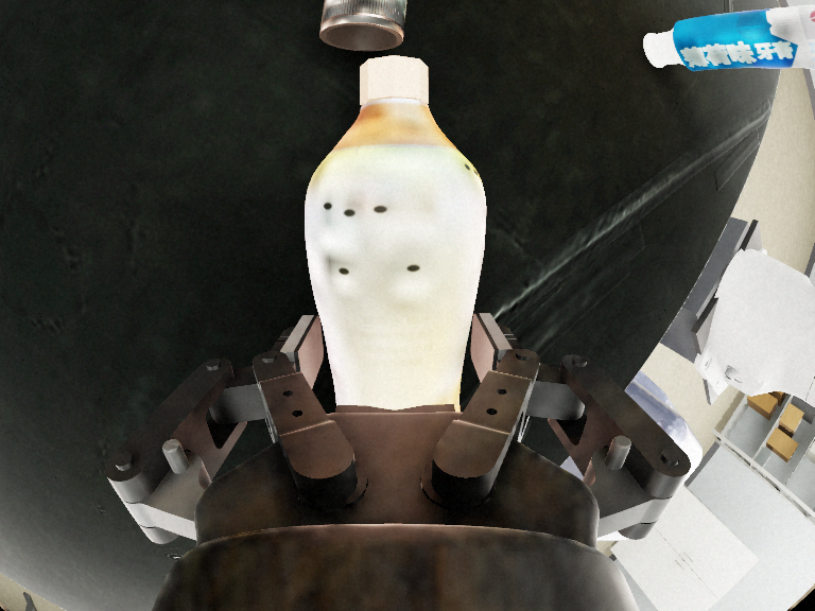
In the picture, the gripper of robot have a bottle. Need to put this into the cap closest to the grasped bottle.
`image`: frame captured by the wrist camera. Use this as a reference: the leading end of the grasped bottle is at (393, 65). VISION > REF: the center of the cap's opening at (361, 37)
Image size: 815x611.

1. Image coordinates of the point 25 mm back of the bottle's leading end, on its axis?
(394, 128)
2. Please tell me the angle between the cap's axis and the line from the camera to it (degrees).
69
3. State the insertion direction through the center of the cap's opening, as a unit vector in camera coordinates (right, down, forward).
[0.08, -0.93, -0.36]
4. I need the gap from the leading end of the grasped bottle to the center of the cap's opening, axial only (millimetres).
10.4
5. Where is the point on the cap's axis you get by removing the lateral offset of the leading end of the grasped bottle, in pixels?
(358, 62)
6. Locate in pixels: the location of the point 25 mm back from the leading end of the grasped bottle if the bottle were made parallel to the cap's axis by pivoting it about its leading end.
(388, 128)
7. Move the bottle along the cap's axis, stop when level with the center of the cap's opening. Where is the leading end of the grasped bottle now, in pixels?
(396, 41)
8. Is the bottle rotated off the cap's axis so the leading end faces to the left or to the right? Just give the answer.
Left
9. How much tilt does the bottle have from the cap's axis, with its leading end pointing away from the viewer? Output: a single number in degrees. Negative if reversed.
1
